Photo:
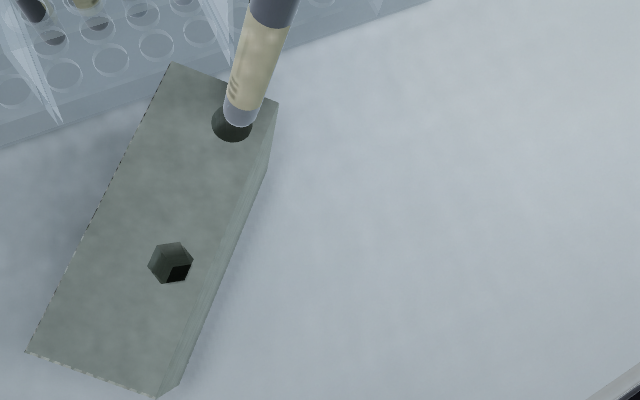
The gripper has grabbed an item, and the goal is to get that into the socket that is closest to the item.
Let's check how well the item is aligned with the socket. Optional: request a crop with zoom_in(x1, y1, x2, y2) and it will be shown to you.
zoom_in(120, 0, 290, 170)
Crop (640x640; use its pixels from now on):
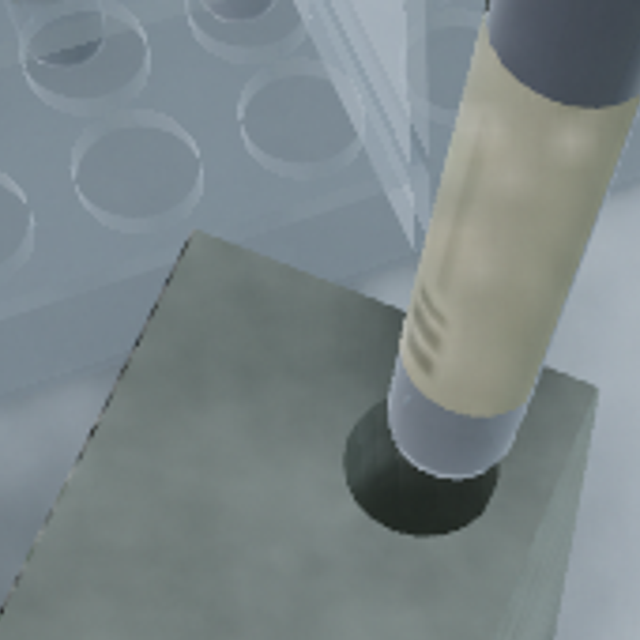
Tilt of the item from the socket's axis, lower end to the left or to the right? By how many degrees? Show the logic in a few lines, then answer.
Lower end at (447, 434)
30 mm back along its center line: (526, 185)
If it were straight, that would be at (451, 228)
The difference has a component of 75.2 px to the right
At about 16.54 px/mm, that's 75.2 / 16.54 = 4.5 mm
Its upper end leans asin(4.5 / 30) = 9° that way, so its lower end points to the left
Answer: Left, 9°
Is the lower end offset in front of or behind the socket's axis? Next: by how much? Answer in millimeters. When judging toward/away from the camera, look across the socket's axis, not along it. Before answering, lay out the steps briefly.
Lower end at (447, 434), socket at (423, 463)
Gap along the axis ≈ 2.1 mm
Pushed straight in, it lands at (447, 445)
Its miss has a component of 18.3 px away from the viewer
Scale that way ≈ 12.27 px/mm
Offset = 18.3 / 12.27 = 1.5 mm
Answer: Behind, 1.5 mm
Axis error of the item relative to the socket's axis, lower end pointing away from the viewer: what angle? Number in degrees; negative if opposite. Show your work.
Lower end at (447, 434)
30 mm back along its center line: (526, 185)
If it were straight, that would be at (451, 228)
The difference has a component of 51.3 px away from the viewer
At about 14.64 px/mm, that's 51.3 / 14.64 = 3.5 mm
Its upper end leans asin(3.5 / 30) = 7° that way, so its lower end points toward the viewer
Answer: -7
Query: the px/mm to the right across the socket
13.5
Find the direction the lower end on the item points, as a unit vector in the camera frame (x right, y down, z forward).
[-0.29, 0.37, 0.88]
